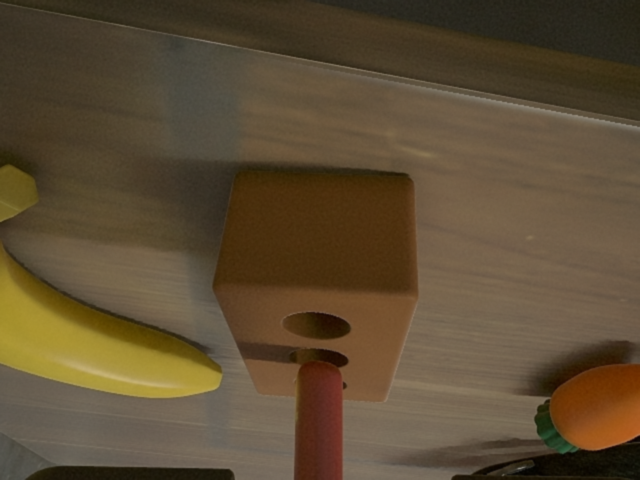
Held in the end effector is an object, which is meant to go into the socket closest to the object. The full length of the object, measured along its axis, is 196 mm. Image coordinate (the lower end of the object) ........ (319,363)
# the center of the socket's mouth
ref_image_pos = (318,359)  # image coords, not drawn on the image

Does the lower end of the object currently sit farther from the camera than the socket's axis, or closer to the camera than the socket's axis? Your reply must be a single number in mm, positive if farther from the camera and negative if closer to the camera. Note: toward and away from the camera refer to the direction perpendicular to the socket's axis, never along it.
-2.1

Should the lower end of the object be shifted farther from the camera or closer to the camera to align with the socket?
Farther

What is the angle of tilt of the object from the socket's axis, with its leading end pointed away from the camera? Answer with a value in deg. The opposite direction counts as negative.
+3
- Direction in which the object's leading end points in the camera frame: [0.09, -0.80, 0.59]
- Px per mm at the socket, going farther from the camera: 1.0
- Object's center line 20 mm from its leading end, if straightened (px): (315,426)
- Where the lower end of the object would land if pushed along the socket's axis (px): (319,357)
